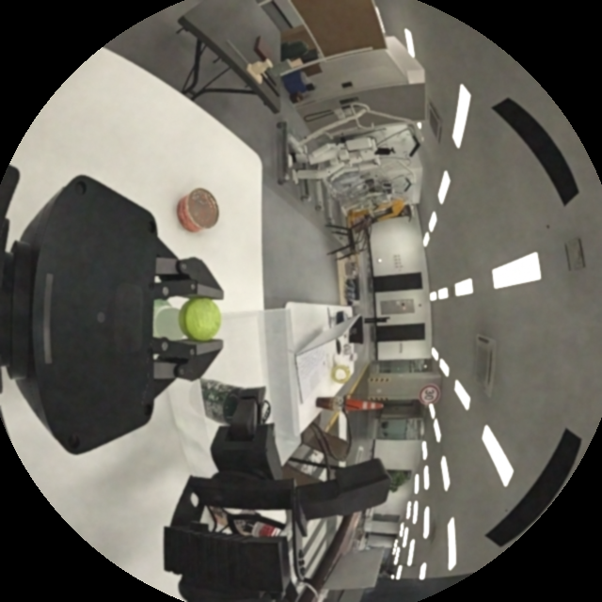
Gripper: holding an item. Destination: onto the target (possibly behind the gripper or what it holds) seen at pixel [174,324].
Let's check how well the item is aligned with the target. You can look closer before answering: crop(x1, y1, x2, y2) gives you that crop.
crop(160, 270, 260, 370)
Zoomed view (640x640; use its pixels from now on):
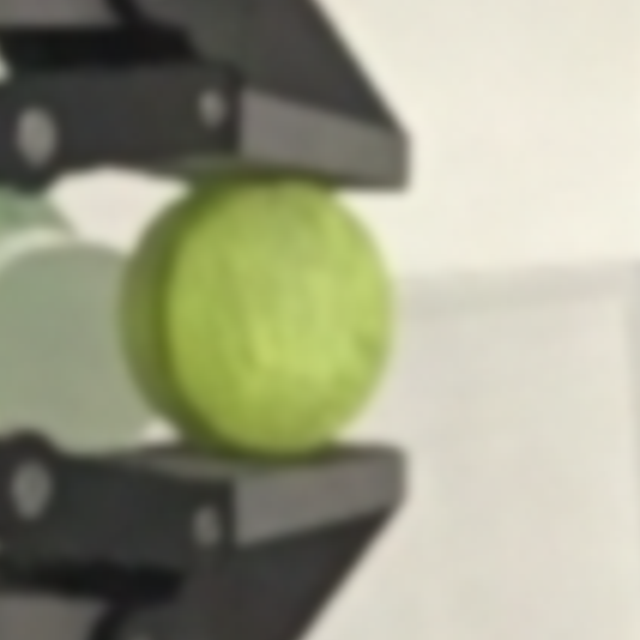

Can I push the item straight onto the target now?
Not yet. Swing the item's rear end 12.4° away from the camera, pivoting on its leading end. Shift the item 3.6 mm down in the image and 3.1 mm toward the camera. Then push it straight on.

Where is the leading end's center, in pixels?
[239, 315]

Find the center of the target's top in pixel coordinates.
[96, 348]

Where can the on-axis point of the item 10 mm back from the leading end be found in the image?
[279, 316]

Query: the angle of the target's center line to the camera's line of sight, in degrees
33.0

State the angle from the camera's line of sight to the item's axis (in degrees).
26.3

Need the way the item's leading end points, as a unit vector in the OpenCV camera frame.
[-0.80, 0.06, 0.60]

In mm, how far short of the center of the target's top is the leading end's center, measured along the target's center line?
25.6 mm

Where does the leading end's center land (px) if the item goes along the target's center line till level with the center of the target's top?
[115, 318]

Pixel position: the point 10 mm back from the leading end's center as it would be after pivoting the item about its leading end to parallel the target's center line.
[295, 313]
